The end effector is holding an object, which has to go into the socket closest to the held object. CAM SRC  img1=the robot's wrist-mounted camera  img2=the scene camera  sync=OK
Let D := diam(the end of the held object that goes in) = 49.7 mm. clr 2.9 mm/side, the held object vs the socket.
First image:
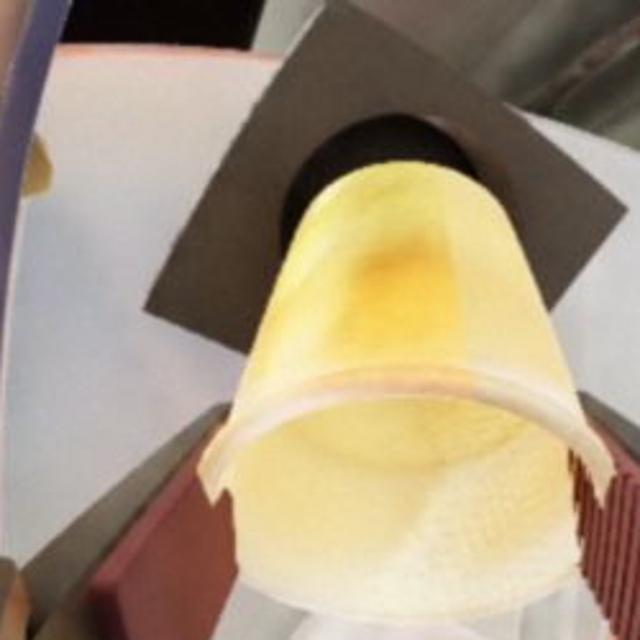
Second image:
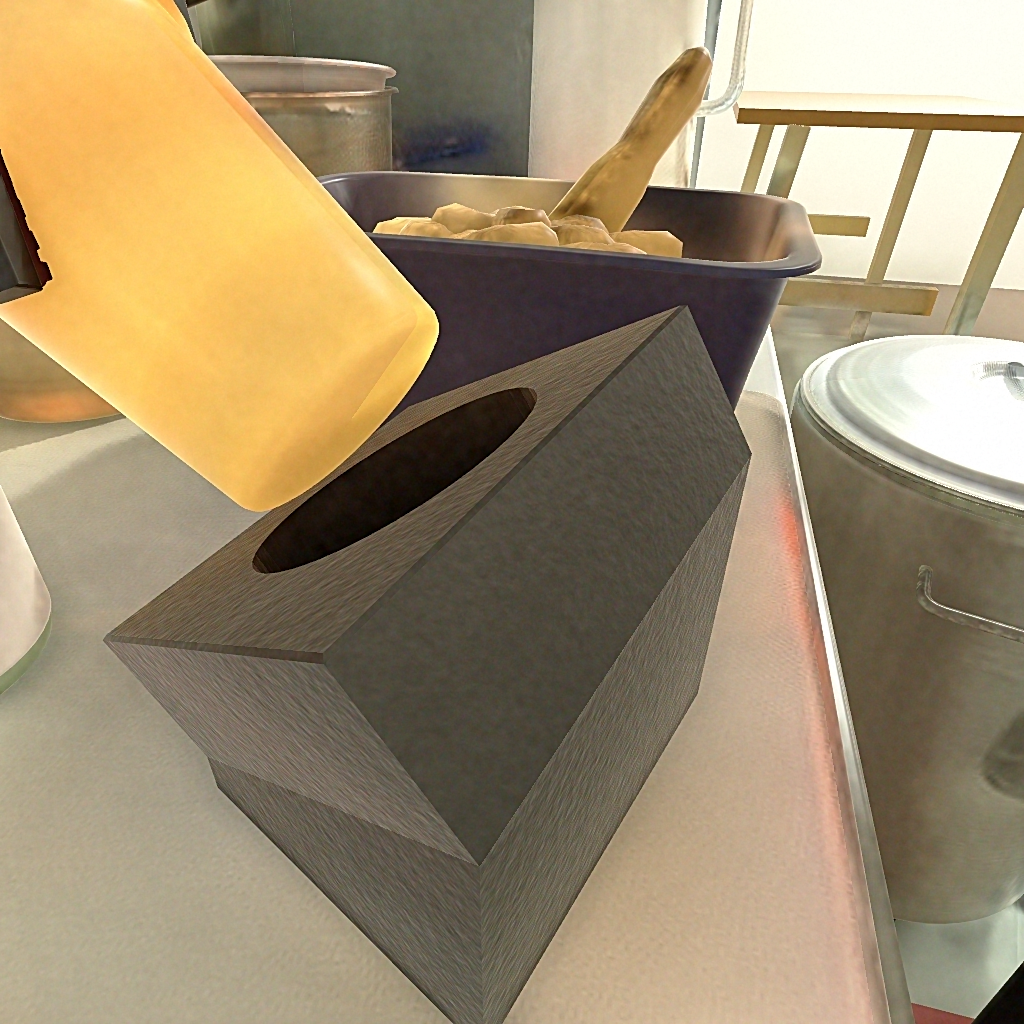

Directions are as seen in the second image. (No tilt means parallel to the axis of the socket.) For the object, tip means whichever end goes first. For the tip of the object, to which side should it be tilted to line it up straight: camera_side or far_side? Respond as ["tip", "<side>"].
["tip", "far_side"]
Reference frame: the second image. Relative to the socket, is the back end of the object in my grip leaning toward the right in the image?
No
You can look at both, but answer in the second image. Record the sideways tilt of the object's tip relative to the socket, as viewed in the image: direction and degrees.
Right, 14°
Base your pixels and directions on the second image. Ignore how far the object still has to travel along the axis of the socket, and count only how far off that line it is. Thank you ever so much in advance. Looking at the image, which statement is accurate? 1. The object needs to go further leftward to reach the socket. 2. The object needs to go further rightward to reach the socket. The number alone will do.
2
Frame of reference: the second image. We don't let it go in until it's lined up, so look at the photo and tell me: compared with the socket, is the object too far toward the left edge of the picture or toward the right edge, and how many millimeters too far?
Toward the left edge, 1.3 mm
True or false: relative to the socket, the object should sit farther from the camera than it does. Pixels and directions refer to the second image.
False
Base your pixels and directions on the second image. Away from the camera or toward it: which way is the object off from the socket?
away
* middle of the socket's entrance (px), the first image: (404, 232)
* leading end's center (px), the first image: (405, 252)
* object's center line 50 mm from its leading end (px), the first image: (406, 423)
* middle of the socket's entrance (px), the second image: (394, 471)
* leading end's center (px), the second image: (351, 419)
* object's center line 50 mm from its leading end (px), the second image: (135, 216)
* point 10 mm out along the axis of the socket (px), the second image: (362, 422)
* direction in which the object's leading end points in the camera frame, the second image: [0.73, 0.69, 0.01]
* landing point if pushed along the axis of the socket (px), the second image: (385, 472)
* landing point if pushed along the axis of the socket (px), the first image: (393, 242)
